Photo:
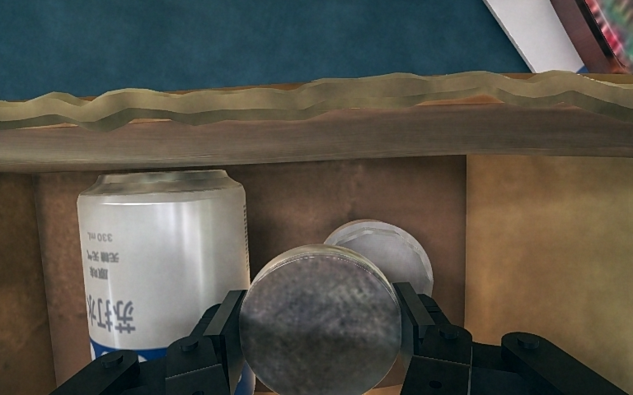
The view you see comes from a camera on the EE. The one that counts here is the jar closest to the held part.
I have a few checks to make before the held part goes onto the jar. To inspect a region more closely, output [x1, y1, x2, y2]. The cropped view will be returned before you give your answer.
[170, 15, 550, 395]
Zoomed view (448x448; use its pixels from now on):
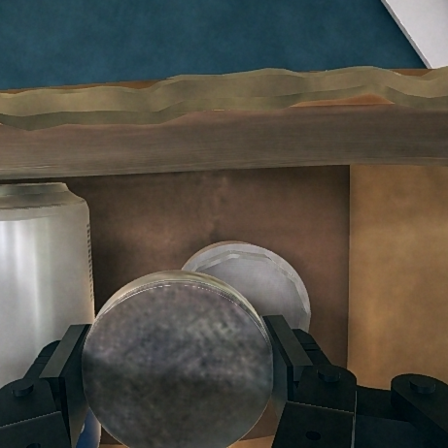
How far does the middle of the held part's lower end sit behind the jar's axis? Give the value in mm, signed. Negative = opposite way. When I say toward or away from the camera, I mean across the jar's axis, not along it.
0.1
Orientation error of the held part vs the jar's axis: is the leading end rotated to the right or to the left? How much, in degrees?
0 degrees
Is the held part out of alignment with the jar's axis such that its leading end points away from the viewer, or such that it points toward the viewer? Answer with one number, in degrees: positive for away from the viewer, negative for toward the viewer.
-4
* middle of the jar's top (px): (240, 322)
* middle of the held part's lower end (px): (177, 355)
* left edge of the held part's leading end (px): (89, 369)
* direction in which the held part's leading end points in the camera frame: [0.01, -0.16, 0.99]
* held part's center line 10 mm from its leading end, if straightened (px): (176, 369)
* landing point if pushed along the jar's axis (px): (178, 331)
